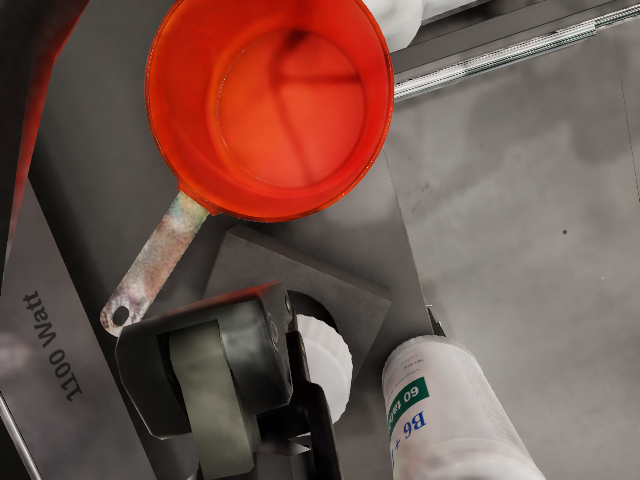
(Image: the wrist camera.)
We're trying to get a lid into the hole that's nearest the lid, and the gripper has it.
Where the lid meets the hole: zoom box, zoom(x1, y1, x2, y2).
zoom(210, 210, 420, 420)
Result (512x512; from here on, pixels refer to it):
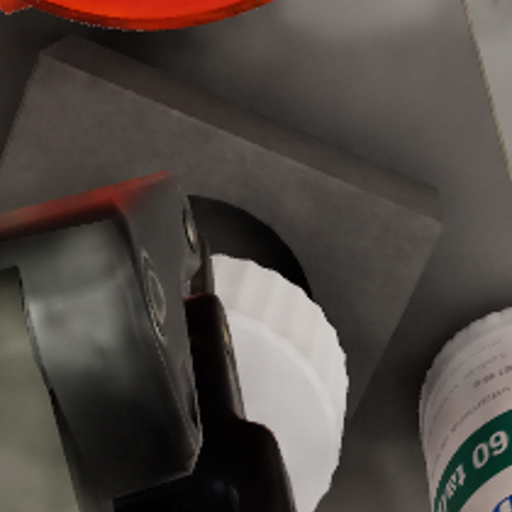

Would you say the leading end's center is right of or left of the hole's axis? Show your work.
Leading end at (215, 374), hole at (187, 315)
Gap along the axis ≈ 12.0 mm
Pushed straight in, it lands at (224, 344)
Its miss has a component of 44.0 px right
Scale that way ≈ 4.86 px/mm
Offset = 44.0 / 4.86 = 9.1 mm
So: right

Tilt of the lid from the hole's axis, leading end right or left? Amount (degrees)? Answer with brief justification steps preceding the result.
Leading end at (215, 374)
10 mm back along its center line: (205, 405)
If it were straight, that would be at (206, 402)
The difference has a component of 0.3 px left
At about 5.45 px/mm, that's 0.3 / 5.45 = 0.1 mm
Its back end leans asin(0.1 / 10) = 1° that way, so its leading end points right
So: right, 1 degree

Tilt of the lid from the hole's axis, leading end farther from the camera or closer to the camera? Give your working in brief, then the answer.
If it were straight, the lid would be seen about 31° from end-on
It's seen about 34° from end-on
Its back end leans 34 - 31 = 3° farther from the camera, so its leading end points closer to the camera
So: closer

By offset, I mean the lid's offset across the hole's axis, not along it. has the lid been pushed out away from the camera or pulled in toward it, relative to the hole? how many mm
pushed out away from the camera, 3.3 mm

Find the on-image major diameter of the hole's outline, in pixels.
255 px

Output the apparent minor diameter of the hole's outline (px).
230 px

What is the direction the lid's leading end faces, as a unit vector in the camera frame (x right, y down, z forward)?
[0.12, -0.26, 0.96]

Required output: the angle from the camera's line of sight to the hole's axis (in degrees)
29 degrees
